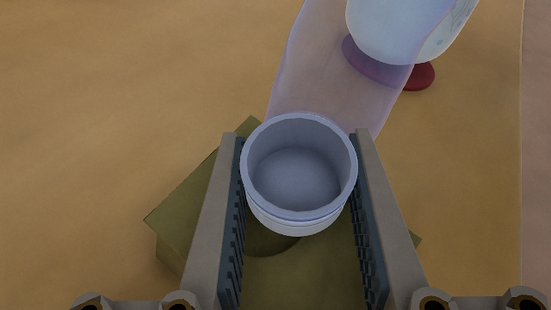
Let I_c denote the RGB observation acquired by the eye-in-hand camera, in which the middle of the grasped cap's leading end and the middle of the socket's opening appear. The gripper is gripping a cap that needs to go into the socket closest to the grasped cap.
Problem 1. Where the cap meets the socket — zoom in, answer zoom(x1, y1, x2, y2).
zoom(160, 30, 440, 310)
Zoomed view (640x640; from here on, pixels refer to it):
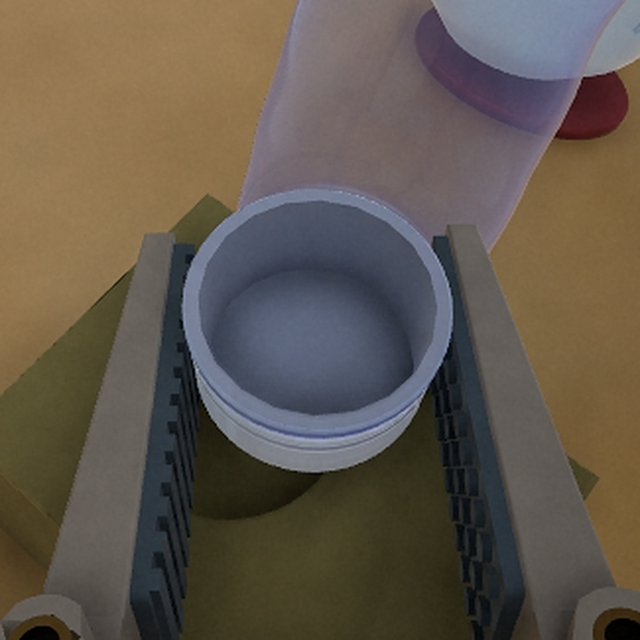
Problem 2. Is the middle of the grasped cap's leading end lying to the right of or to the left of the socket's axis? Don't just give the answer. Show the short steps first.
Leading end at (310, 363), socket at (229, 401)
Gap along the axis ≈ 12.7 mm
Pushed straight in, it lands at (305, 393)
Its miss has a component of 75.5 px right
Scale that way ≈ 6.29 px/mm
Offset = 75.5 / 6.29 = 12.0 mm
Final answer: right
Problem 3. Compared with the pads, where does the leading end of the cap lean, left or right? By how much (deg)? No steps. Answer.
left, 2 degrees
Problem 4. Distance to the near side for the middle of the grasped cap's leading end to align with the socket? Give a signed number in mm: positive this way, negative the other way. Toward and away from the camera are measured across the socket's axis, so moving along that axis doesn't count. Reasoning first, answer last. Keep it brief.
Leading end at (310, 363), socket at (229, 401)
Gap along the axis ≈ 12.7 mm
Pushed straight in, it lands at (305, 393)
Its miss has a component of 10.4 px to the far side
Scale that way ≈ 5.98 px/mm
Offset = 10.4 / 5.98 = 1.7 mm
Final answer: +1.7
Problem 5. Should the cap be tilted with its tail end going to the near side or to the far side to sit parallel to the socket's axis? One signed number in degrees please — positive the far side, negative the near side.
0
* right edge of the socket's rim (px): (347, 405)
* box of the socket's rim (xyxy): [112, 296, 346, 519]
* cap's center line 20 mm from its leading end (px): (316, 304)
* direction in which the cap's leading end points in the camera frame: [0.00, 0.46, 0.89]
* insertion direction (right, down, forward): [-0.01, 0.45, 0.89]
